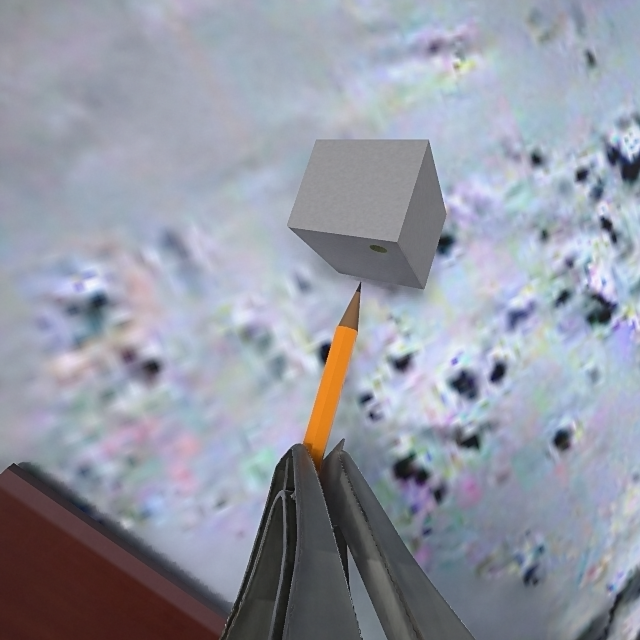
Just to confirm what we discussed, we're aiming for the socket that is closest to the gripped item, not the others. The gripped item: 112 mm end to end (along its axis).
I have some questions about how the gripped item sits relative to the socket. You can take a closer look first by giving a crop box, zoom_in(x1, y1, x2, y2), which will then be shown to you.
zoom_in(290, 210, 470, 390)
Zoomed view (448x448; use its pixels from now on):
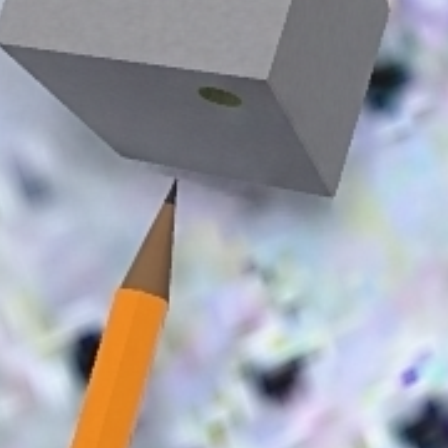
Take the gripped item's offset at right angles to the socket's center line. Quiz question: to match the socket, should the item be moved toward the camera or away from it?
Toward it
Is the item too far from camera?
Yes
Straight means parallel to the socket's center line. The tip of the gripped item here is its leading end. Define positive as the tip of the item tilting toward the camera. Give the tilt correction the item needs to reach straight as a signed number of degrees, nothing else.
5
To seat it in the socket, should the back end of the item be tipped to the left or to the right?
left
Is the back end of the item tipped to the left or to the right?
right
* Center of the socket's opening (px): (219, 97)
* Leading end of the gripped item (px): (176, 177)
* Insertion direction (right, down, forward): [0.31, -0.95, 0.10]
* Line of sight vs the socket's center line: 71 deg
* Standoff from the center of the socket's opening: 10.7 mm
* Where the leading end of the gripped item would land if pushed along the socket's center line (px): (200, 103)
